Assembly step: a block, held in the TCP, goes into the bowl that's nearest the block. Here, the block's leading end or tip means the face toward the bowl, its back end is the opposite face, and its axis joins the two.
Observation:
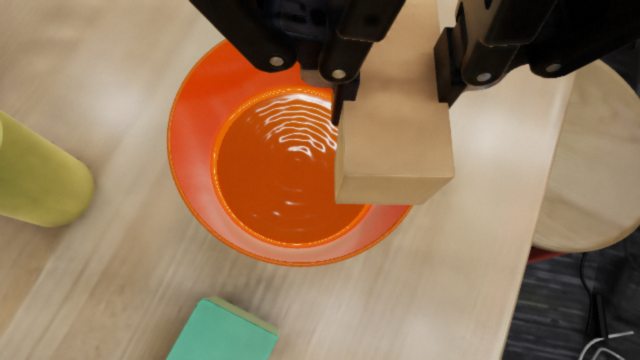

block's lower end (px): (375, 123)
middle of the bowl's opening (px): (302, 132)
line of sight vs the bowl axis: 22°
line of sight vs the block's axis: 27°
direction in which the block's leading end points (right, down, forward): [-0.04, 0.30, 0.95]
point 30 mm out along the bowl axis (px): (306, 103)
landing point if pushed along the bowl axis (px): (372, 128)

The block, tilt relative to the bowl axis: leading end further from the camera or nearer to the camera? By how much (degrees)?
1° nearer

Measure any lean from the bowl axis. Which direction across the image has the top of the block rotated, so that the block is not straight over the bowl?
Left

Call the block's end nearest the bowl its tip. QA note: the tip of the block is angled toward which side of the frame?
Right

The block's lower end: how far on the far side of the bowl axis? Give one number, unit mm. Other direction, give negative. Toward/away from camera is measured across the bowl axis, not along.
13.6

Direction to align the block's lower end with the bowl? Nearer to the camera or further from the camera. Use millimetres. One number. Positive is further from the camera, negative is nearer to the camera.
-13.6

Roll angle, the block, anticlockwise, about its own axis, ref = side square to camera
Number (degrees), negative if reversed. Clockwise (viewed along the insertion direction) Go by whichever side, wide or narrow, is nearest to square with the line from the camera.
22
